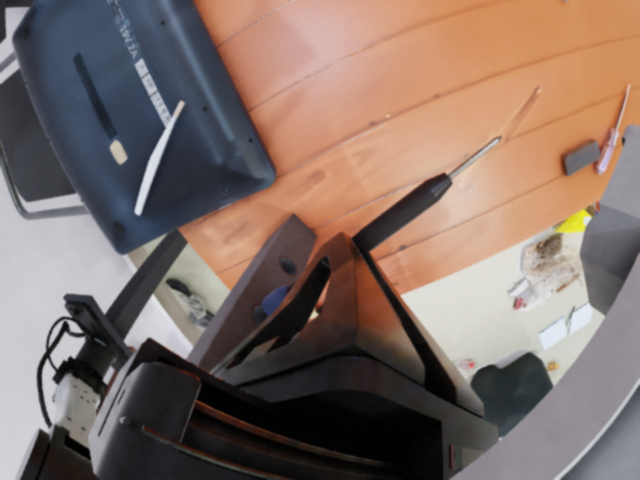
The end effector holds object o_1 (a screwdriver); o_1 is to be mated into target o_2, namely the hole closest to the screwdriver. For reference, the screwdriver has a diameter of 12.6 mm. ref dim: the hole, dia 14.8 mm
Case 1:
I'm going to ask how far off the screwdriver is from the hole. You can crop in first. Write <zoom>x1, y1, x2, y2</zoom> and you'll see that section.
<zoom>220, 270, 320, 370</zoom>
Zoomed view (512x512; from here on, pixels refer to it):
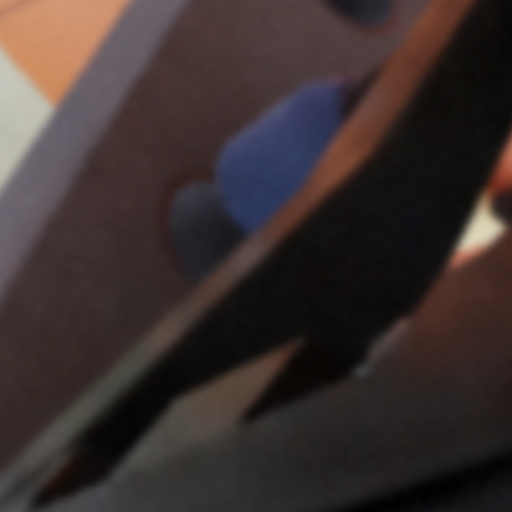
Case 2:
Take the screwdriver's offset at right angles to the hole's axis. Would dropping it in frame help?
Yes
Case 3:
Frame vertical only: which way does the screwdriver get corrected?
Toward the bottom
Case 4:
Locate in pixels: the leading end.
(259, 196)
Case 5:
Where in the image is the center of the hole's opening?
(227, 243)
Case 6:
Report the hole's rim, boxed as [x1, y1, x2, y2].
[168, 181, 283, 306]
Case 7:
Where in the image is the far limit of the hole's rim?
(263, 214)
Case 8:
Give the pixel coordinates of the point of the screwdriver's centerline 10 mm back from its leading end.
(319, 154)
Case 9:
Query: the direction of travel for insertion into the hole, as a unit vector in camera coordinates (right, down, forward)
[-0.69, 0.60, 0.41]
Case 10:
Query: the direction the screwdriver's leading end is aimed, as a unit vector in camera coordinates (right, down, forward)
[-0.69, 0.55, 0.47]
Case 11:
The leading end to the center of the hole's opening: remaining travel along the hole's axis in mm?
7.3 mm
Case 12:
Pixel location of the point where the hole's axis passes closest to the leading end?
(268, 211)
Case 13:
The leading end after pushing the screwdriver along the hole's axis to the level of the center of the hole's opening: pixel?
(218, 228)
